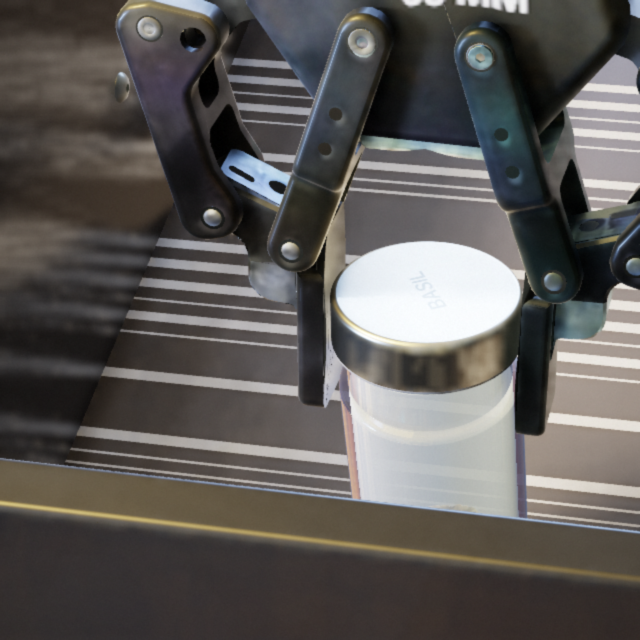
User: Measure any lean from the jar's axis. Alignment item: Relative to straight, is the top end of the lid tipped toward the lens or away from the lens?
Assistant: The top end is tipped 9° away from the lens.
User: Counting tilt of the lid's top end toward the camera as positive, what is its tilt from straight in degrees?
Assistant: -9°
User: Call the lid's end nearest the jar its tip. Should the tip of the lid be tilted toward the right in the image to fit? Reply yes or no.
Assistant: yes
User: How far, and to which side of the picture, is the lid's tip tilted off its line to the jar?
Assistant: 4° to the left
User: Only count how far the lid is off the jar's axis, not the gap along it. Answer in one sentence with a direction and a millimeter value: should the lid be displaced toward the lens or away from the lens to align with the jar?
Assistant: It should be displaced 1.8 mm away from the lens.
